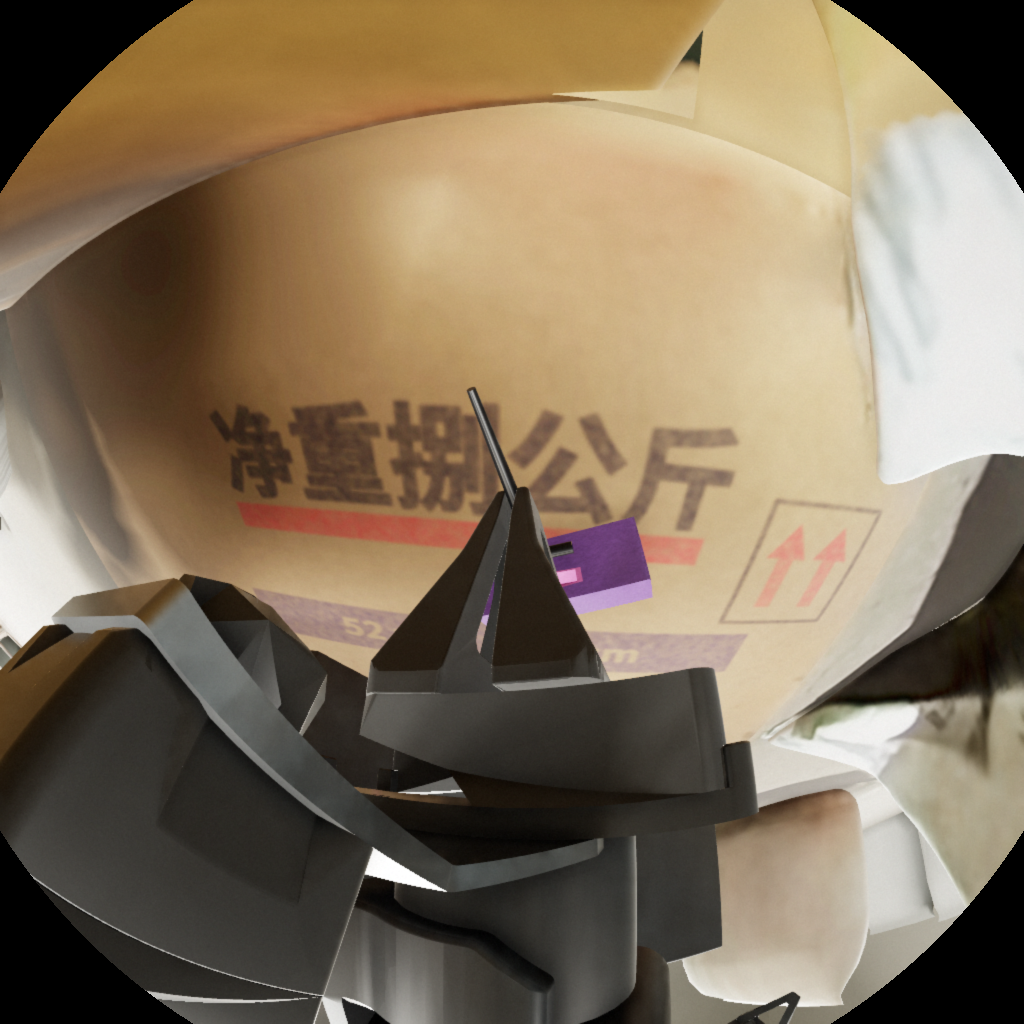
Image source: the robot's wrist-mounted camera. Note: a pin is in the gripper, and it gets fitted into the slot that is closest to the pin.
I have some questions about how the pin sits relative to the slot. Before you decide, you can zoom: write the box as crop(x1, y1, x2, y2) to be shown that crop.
crop(400, 350, 700, 650)
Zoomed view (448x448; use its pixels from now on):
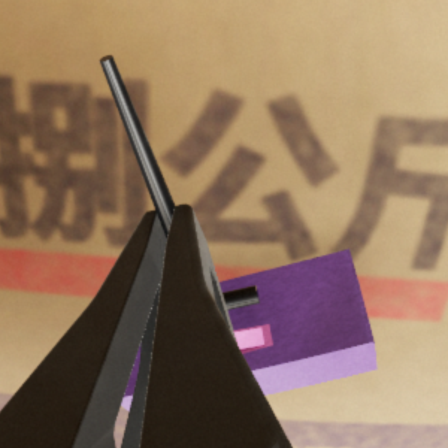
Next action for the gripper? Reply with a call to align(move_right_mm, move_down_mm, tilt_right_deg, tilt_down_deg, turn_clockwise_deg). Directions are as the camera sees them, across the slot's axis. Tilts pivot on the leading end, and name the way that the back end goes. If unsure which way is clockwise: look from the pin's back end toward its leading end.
align(-4.7, -1.3, -1, 16, 0)
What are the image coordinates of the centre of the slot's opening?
[214, 347]
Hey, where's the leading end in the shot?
[206, 312]
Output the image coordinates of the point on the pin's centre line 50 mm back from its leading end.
[143, 152]
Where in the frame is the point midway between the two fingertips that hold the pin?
[175, 224]
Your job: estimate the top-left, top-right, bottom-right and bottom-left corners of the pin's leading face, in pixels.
[155, 317], [258, 294], [260, 306], [154, 329]
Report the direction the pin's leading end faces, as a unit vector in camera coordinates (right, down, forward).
[0.30, 0.74, 0.61]
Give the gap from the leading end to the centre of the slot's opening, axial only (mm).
24.6 mm
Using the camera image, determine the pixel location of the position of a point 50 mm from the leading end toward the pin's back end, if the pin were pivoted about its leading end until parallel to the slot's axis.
[134, 198]
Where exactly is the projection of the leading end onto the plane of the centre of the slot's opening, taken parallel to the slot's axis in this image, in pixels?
[230, 349]
